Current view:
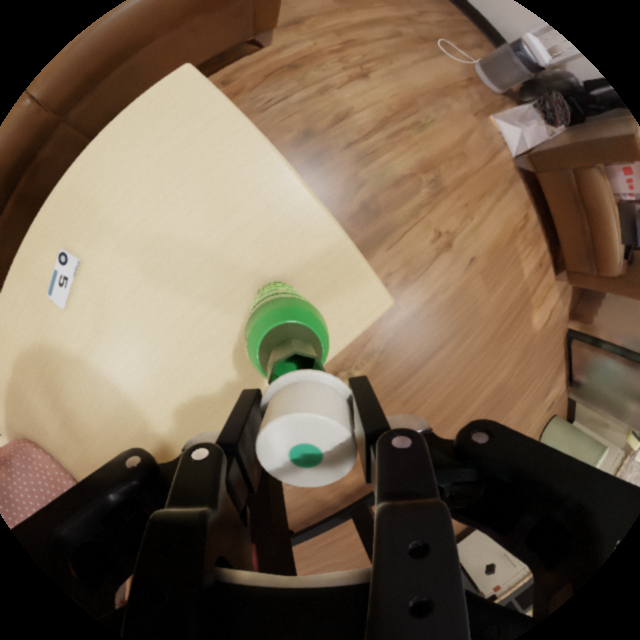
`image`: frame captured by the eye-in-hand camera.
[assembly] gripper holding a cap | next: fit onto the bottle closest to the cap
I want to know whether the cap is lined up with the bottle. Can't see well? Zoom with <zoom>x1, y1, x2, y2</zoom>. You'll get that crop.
<zoom>230, 300, 420, 490</zoom>
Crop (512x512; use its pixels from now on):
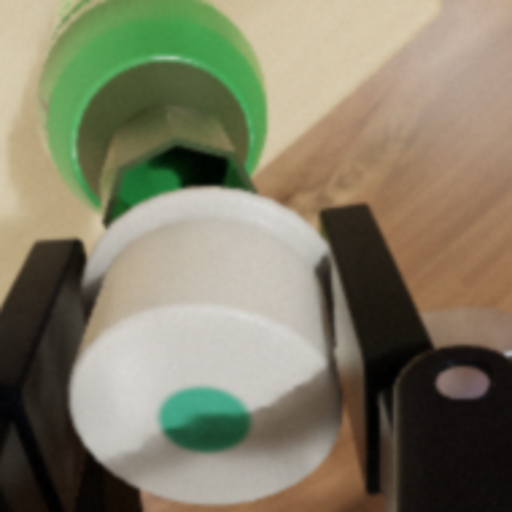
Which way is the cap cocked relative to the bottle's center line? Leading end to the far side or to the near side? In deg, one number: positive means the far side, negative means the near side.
4
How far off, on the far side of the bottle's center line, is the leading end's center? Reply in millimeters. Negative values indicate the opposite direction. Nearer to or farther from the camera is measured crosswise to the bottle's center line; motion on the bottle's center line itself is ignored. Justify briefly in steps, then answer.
Leading end at (213, 305), bottle at (183, 213)
Gap along the axis ≈ 33.8 mm
Pushed straight on, it lands at (181, 201)
Its miss has a component of 11.9 px to the near side
Scale that way ≈ 4.95 px/mm
Offset = 11.9 / 4.95 = 2.4 mm
Answer: -2.4
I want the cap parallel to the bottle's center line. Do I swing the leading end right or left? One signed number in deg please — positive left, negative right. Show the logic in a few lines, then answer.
Leading end at (213, 305)
20 mm back along its center line: (204, 400)
If it were straight, that would be at (243, 400)
The difference has a component of 37.2 px left
At about 8.98 px/mm, that's 37.2 / 8.98 = 4.1 mm
Its back end leans asin(4.1 / 20) = 12° that way, so its leading end points right
Answer: 12
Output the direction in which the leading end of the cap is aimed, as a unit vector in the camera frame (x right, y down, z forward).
[0.01, -0.22, 0.98]
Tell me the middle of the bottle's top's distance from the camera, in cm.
12.6 cm
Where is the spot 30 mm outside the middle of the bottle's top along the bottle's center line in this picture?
(210, 304)
